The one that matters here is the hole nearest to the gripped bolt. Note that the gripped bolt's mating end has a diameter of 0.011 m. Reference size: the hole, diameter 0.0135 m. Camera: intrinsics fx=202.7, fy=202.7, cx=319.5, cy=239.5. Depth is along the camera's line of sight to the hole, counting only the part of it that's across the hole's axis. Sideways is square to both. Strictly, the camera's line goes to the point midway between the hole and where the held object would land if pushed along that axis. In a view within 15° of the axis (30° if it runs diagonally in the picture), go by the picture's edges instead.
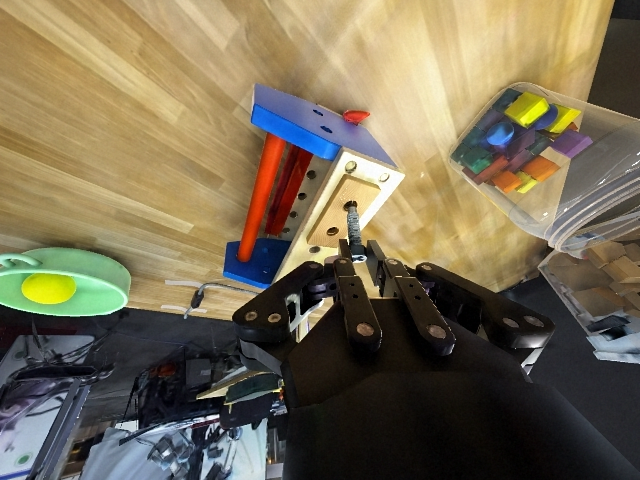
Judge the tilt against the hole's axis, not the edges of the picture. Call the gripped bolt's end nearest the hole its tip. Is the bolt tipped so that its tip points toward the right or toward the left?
Its tip points toward the right.
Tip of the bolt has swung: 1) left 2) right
2
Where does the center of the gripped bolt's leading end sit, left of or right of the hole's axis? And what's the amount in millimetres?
0.5 mm right
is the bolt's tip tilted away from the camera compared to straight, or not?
no
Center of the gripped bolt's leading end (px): [352, 208]
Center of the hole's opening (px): [350, 206]
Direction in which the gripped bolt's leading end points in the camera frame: [-0.01, -0.91, 0.42]
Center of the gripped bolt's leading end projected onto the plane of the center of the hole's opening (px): [351, 206]
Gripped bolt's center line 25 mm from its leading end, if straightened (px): [360, 227]
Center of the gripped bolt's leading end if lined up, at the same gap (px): [351, 208]
